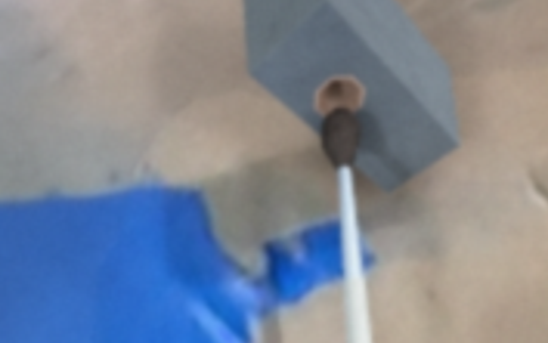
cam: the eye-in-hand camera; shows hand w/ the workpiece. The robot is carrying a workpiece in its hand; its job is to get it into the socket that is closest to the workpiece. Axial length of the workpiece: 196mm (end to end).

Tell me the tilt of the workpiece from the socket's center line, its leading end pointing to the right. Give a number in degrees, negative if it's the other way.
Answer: 0
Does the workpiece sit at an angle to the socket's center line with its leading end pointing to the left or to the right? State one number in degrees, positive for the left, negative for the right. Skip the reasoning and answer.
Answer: 0
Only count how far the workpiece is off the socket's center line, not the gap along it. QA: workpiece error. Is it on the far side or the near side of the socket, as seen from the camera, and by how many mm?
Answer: Far side, 3.6 mm
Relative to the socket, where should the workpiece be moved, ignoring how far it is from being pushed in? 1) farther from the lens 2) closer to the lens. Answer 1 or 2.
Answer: 2
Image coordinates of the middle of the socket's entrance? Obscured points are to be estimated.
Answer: x=339, y=98
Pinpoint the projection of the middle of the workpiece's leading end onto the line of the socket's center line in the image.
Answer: x=339, y=105
